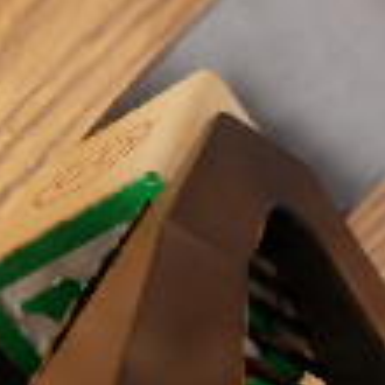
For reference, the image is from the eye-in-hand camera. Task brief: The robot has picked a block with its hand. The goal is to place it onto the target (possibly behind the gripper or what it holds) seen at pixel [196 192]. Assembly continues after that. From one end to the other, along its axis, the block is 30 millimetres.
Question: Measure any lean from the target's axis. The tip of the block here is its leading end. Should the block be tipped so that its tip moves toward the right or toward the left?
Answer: Its tip should move toward the right.
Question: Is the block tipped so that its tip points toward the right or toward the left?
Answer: Its tip points toward the left.
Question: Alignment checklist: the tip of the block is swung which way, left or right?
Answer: left
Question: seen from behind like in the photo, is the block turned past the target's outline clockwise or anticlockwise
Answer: clockwise
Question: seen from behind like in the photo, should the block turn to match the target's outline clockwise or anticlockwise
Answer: anticlockwise
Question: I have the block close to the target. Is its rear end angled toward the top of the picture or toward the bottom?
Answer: Bottom
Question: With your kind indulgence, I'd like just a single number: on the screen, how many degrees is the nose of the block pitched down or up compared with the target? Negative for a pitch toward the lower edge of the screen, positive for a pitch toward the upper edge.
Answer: +6°
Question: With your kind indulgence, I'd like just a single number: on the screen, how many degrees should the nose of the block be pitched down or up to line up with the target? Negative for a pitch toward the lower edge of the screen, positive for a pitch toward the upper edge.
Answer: -6°
